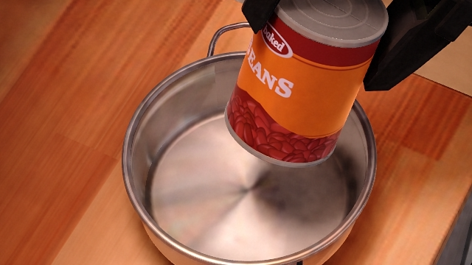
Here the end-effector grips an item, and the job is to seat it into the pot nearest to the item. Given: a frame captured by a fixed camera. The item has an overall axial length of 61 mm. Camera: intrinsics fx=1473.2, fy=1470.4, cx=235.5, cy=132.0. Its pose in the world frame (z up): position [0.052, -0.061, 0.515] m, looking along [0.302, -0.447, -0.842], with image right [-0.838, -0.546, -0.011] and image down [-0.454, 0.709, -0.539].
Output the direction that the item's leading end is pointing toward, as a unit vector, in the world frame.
[0.08, 0.38, -0.92]

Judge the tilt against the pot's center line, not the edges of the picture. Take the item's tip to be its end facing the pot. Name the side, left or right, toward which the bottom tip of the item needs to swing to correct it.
right

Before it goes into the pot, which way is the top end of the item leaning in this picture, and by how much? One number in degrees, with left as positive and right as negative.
-16°

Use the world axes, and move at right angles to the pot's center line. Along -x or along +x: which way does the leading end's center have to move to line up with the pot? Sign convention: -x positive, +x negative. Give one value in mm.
-7.2

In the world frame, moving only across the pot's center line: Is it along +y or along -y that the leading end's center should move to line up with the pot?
+y

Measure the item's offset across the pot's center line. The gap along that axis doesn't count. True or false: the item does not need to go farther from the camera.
True

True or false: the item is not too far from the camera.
False

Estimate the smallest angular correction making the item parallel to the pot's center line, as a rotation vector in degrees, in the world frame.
[-22, 5, 0]

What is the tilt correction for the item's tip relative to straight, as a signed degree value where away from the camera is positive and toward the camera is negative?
+17°

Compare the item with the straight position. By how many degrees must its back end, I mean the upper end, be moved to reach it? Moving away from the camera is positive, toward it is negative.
-17°

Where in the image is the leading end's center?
(280, 127)

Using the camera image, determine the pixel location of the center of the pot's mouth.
(248, 153)

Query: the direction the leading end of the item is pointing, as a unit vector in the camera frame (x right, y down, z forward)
[-0.27, 0.73, 0.63]

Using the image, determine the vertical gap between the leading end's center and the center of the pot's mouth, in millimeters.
10.1

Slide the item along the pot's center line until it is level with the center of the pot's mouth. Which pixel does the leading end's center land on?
(279, 142)

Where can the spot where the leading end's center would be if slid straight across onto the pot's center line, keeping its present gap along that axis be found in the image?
(248, 139)
